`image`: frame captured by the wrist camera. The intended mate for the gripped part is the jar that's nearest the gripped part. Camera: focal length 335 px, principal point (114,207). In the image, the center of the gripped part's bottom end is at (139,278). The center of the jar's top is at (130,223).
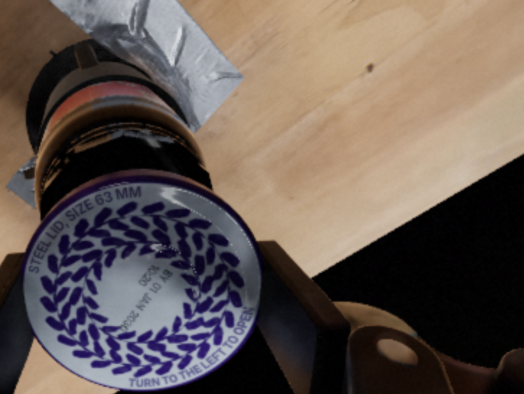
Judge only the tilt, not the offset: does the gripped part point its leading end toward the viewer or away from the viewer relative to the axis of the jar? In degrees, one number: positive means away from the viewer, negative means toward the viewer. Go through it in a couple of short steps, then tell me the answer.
If it were straight, the gripped part would be seen about 41° from end-on
It's seen about 30° from end-on
Its tail end leans 41 - 30 = 11° toward the viewer, so its leading end points away from the viewer
Answer: 11
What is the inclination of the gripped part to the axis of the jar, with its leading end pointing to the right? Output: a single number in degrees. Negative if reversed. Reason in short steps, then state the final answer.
Leading end at (139,278)
10 mm back along its center line: (141,297)
If it were straight, that would be at (145,302)
The difference has a component of 2.4 px to the left
At about 3.74 px/mm, that's 2.4 / 3.74 = 0.6 mm
Its tail end leans asin(0.6 / 10) = 3° that way, so its leading end points to the right
Answer: 3
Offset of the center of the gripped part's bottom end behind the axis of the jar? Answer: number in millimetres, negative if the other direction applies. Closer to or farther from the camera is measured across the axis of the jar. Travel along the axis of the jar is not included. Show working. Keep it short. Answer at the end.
Leading end at (139,278), jar at (130,223)
Gap along the axis ≈ 18.6 mm
Pushed straight on, it lands at (131,243)
Its miss has a component of 19.4 px away from the viewer
Scale that way ≈ 2.48 px/mm
Offset = 19.4 / 2.48 = 7.8 mm
Answer: 7.8
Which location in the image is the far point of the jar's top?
(145,289)
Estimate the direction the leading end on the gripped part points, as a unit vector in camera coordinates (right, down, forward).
[0.02, -0.32, 0.95]
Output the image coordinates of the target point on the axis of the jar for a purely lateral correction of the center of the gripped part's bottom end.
(138,256)
